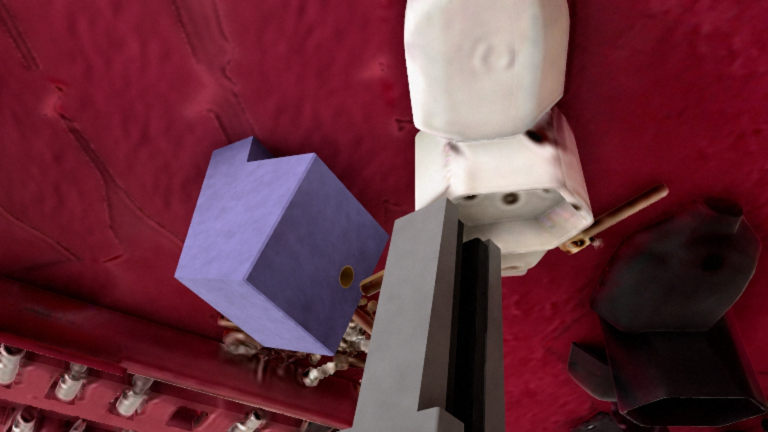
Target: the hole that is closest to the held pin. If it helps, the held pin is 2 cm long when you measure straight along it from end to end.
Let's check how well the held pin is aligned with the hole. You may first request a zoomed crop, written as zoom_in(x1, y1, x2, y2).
zoom_in(310, 250, 410, 350)
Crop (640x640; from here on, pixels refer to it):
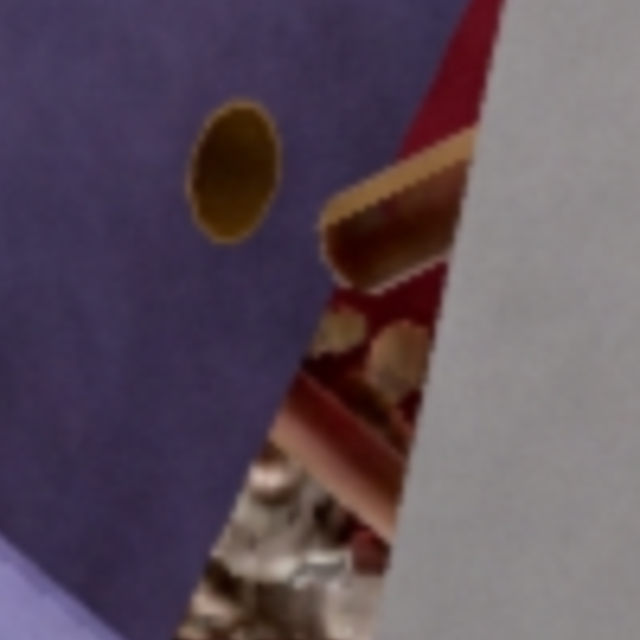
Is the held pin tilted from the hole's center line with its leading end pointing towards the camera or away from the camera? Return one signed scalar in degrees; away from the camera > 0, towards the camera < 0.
-13
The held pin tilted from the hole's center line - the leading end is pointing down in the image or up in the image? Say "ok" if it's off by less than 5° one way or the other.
down
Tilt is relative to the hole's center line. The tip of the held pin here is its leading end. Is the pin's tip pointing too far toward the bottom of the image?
Yes
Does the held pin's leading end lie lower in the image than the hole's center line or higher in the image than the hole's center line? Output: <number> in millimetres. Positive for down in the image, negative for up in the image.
2.7
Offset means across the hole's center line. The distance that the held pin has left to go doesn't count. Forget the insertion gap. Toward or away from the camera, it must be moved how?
Away from the camera
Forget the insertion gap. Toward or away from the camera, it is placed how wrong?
Too much toward the camera
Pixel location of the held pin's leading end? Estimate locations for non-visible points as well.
[335, 254]
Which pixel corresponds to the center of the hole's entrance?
[235, 171]
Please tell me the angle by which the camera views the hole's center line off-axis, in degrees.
46°
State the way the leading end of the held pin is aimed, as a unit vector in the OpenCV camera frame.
[-0.82, 0.42, 0.38]
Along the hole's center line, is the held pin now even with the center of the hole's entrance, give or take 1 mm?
no
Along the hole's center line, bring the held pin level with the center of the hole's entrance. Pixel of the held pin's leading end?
[191, 247]
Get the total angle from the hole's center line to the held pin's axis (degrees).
28°
